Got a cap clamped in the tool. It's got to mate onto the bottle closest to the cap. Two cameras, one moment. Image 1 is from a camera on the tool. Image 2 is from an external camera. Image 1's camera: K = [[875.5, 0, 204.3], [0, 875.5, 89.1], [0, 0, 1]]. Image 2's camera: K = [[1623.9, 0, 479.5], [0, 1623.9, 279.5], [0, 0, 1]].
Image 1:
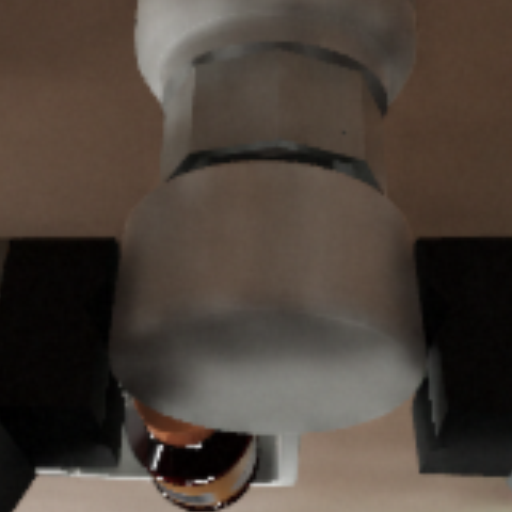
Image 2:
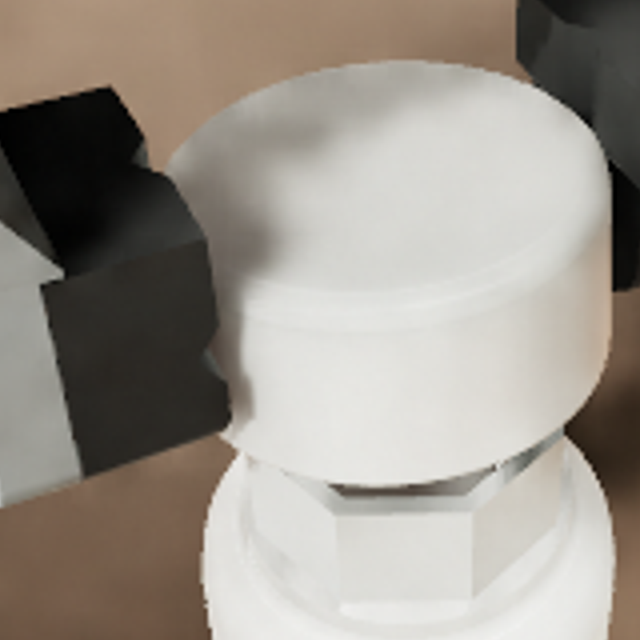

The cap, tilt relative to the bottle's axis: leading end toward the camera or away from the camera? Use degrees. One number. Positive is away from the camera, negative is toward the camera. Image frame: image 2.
-8
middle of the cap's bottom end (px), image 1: (266, 245)
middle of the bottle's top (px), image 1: (272, 195)
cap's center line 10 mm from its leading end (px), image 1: (265, 335)
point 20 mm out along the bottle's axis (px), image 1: (269, 387)
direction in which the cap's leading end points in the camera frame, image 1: [0.05, -0.74, 0.67]
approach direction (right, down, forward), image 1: [0.06, -0.84, 0.54]
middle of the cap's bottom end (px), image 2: (397, 339)
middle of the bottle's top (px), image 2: (404, 387)
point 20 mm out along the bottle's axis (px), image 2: (398, 181)
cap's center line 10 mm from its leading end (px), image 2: (385, 222)
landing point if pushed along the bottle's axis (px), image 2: (399, 392)
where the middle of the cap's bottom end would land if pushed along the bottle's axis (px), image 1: (267, 196)
